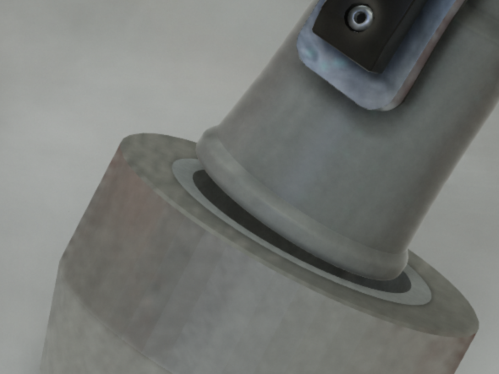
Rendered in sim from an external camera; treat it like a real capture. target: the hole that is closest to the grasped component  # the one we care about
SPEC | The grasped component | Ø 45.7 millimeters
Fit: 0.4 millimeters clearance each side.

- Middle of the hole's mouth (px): (302, 230)
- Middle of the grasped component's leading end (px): (295, 213)
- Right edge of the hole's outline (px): (412, 288)
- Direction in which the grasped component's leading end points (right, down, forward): [-0.55, 0.81, 0.22]
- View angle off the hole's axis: 78°
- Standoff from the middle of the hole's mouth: 2 mm
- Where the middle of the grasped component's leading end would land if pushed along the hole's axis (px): (289, 223)
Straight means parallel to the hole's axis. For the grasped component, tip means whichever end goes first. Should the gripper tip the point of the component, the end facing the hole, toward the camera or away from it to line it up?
Toward the camera
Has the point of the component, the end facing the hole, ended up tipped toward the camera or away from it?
Away from it
